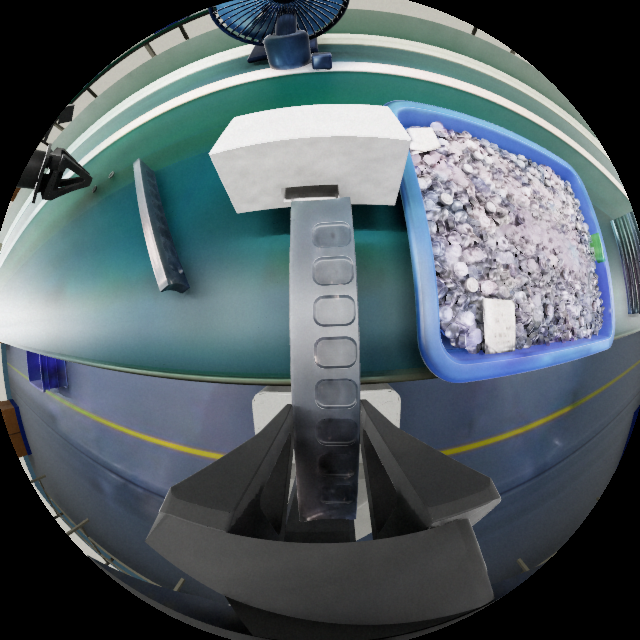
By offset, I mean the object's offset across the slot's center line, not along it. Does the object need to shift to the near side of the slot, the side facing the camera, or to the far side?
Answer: far
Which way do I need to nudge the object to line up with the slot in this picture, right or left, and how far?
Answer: Left, 6.5 mm
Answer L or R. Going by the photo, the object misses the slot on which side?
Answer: R
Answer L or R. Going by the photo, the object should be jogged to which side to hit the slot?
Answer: L
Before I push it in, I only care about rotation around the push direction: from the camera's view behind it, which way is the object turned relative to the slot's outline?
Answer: Counterclockwise
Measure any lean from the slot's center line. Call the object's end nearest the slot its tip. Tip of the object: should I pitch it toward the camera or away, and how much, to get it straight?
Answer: Away, 13°
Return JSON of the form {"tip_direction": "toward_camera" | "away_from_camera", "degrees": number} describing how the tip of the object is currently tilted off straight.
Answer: {"tip_direction": "toward_camera", "degrees": 13}
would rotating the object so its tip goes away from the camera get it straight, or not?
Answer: yes
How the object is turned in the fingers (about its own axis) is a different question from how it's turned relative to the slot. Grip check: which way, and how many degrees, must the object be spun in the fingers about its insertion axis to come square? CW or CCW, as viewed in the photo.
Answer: CW 5°
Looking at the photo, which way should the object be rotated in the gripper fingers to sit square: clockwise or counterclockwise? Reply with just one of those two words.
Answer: clockwise
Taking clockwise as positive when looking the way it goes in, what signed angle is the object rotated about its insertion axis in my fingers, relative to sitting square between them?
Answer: -5°
